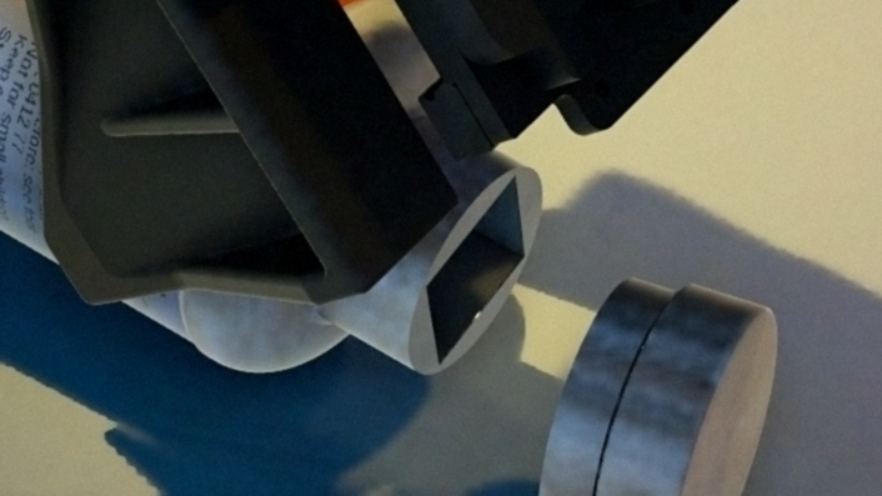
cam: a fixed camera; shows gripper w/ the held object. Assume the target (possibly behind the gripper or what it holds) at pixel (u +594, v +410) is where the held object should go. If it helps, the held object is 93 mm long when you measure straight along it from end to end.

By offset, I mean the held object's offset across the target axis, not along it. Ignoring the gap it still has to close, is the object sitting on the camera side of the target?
No

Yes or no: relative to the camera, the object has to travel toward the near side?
Yes

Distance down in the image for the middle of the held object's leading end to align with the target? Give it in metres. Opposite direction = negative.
0.0129

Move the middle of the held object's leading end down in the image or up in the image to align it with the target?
down

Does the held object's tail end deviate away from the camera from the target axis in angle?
yes

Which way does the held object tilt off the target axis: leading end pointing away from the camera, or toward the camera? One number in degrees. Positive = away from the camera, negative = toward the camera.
-4

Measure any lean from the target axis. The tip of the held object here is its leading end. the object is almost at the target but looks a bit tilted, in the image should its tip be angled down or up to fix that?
its tip should be angled up.

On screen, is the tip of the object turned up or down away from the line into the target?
down
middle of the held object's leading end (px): [477, 271]
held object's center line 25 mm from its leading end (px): [330, 189]
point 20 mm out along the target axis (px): [455, 364]
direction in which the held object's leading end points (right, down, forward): [0.84, 0.44, -0.33]
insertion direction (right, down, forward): [0.92, 0.28, -0.26]
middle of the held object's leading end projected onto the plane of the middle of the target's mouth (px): [640, 323]
